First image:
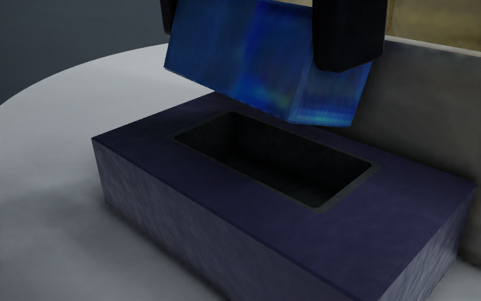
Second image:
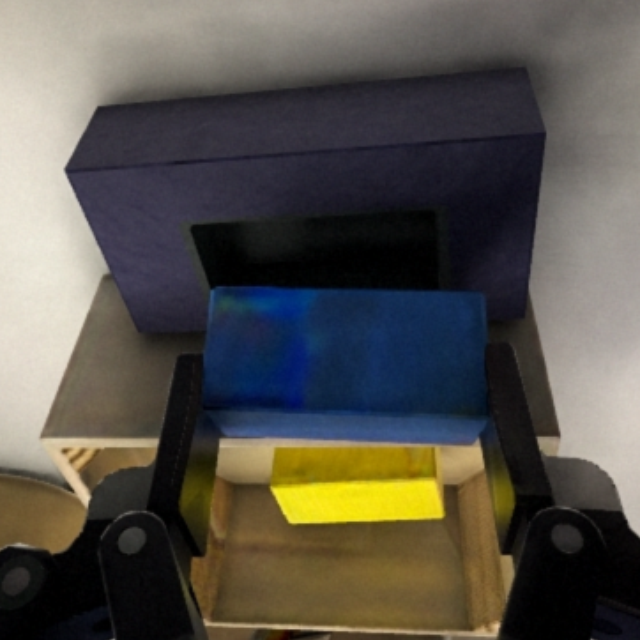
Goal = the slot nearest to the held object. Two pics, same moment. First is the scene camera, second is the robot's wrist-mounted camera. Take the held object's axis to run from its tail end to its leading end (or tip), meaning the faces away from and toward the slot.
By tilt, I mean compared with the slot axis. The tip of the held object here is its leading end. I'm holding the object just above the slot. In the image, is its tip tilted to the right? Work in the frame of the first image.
No

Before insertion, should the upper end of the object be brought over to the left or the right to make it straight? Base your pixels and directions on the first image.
left

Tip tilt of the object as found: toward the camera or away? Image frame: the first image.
As found, the tip is tilted 14.8° toward the camera.

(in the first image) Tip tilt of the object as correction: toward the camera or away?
As correction, the tip should be tilted 14.8° away from the camera.

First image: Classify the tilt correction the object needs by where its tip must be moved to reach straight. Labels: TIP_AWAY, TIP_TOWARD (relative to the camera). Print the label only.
TIP_AWAY

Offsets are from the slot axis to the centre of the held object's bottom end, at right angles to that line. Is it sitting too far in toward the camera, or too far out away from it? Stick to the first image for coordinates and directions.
Too far out away from it

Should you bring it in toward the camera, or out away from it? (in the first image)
In toward the camera

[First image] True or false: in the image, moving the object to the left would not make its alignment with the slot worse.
False

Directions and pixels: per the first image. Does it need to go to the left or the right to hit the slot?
right
